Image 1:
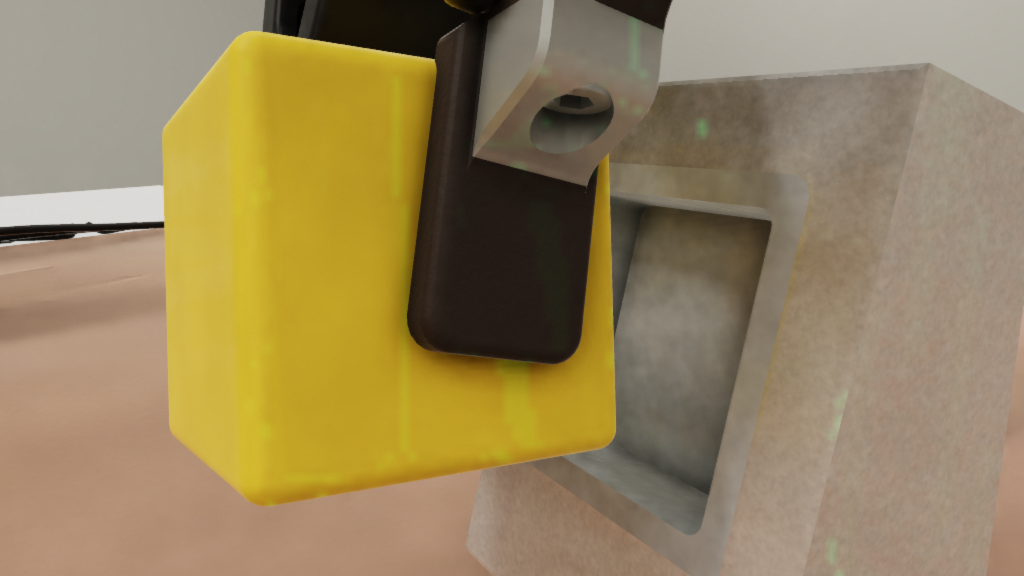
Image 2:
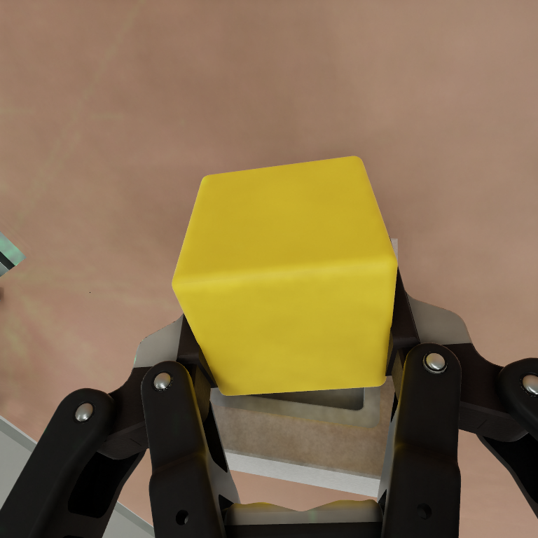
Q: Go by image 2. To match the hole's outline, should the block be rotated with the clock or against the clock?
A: with
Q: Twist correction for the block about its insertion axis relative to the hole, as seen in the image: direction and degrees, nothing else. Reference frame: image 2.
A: clockwise 11°
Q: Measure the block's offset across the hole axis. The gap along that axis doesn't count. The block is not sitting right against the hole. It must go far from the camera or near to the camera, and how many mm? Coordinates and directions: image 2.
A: Far from the camera, by 8.8 mm.
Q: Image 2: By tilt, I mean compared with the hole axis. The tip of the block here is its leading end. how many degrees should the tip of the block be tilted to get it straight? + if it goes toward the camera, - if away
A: -8°
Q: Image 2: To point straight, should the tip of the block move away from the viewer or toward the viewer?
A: away
